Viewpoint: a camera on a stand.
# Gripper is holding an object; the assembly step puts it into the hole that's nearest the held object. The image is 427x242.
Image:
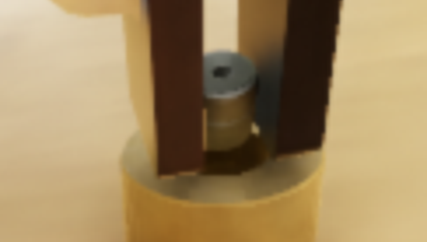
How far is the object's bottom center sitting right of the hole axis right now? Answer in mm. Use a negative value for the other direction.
-0.5
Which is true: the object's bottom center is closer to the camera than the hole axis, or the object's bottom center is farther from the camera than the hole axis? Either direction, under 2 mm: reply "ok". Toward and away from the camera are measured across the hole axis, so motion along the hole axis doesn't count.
ok
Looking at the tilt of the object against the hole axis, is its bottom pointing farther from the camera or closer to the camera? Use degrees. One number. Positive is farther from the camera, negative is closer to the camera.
17.5
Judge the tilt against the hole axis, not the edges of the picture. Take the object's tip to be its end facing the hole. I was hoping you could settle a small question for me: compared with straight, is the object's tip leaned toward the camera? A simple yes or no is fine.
No
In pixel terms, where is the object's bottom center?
(218, 126)
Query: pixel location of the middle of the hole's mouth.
(221, 150)
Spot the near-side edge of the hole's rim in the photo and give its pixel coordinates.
(220, 175)
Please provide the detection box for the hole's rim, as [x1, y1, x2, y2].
[171, 127, 271, 175]
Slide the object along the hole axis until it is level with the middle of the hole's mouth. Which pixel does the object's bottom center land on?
(217, 151)
